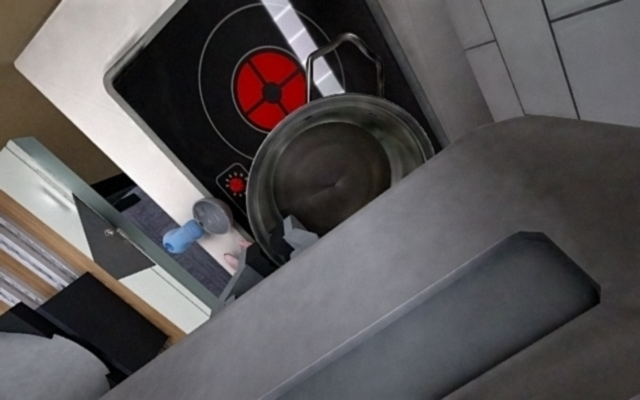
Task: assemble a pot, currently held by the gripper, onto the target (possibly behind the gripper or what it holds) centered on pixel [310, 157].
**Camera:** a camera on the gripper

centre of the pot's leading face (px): (334, 185)
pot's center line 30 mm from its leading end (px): (349, 201)
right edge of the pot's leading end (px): (394, 182)
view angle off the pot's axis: 22°
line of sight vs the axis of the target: 14°
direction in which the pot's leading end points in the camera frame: [-0.20, -0.32, 0.93]

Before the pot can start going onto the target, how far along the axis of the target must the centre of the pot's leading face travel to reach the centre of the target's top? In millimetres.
Can't tell exactly when looking along the axis: about 40 to 62 mm. A look from the side would settle it.
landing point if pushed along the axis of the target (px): (333, 162)
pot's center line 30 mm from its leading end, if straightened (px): (335, 205)

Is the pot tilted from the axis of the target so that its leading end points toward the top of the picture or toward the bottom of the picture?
down

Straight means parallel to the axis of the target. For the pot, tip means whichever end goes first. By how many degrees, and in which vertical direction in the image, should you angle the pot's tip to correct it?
4° up

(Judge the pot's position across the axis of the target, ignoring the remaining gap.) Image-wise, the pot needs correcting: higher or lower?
Higher
